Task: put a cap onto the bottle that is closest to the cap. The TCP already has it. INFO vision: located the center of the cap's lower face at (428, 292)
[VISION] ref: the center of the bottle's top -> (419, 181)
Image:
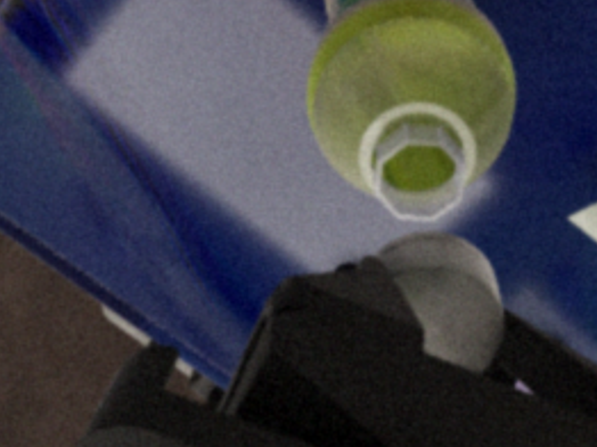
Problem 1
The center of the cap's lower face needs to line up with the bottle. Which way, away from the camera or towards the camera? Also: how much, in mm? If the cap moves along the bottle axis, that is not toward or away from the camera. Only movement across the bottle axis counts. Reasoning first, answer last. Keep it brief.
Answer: Leading end at (428, 292), bottle at (419, 181)
Gap along the axis ≈ 33.7 mm
Pushed straight on, it lands at (421, 220)
Its miss has a component of 38.9 px away from the camera
Scale that way ≈ 3.39 px/mm
Offset = 38.9 / 3.39 = 11.5 mm
Final answer: towards, 11.5 mm
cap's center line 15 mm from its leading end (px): (431, 328)
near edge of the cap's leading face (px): (422, 231)
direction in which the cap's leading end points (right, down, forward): [0.06, -0.37, 0.93]
